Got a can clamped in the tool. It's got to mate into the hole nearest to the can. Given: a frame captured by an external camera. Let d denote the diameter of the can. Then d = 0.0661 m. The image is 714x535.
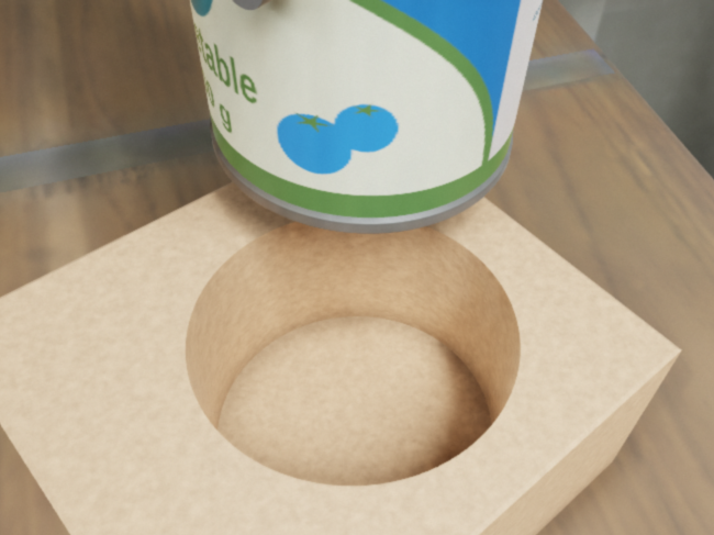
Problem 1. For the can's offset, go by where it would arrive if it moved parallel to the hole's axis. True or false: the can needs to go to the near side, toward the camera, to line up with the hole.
True
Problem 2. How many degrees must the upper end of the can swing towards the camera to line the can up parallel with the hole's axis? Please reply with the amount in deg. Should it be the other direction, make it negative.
0
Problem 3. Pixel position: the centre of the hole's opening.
(356, 330)
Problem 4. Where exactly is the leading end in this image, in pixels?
(364, 126)
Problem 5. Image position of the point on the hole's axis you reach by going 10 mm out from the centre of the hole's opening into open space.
(355, 300)
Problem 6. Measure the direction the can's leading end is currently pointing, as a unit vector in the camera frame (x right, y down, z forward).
[-0.08, 0.60, 0.80]
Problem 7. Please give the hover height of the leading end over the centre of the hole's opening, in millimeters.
16.1
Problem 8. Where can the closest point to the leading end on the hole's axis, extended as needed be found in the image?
(355, 279)
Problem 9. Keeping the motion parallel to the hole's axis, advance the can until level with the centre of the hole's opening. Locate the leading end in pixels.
(363, 180)
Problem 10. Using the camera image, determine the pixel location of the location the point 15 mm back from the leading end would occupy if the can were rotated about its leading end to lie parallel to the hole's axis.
(364, 67)
